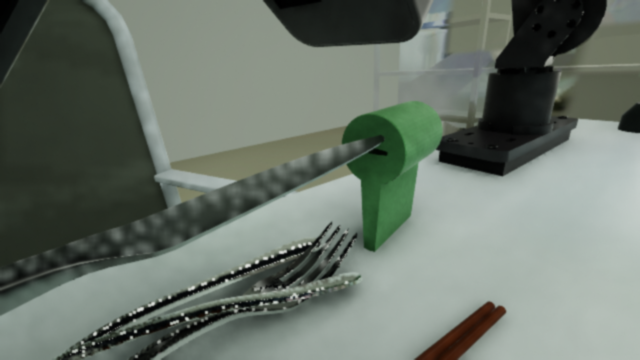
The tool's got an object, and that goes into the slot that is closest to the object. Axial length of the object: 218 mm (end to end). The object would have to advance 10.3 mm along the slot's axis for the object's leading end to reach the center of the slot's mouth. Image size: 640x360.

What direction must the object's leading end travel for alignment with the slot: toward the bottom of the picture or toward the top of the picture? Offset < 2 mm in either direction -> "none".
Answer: down

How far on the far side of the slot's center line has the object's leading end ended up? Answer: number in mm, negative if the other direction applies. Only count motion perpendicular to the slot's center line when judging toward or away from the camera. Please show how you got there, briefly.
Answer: Leading end at (382, 136), slot at (371, 150)
Gap along the axis ≈ 10.3 mm
Pushed straight in, it lands at (392, 131)
Its miss has a component of 27.7 px nearer to the camera
Scale that way ≈ 1.85 px/mm
Offset = 27.7 / 1.85 = 15.0 mm
So: -15.0

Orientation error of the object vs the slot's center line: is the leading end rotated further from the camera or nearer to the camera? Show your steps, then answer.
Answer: If it were straight, the object would be seen about 30° from end-on
It's seen about 32° from end-on
Its tail end leans 32 - 30 = 2° further from the camera, so its leading end points nearer to the camera
So: nearer
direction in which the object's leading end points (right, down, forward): [0.65, -0.32, 0.69]
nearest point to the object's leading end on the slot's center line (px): (360, 156)
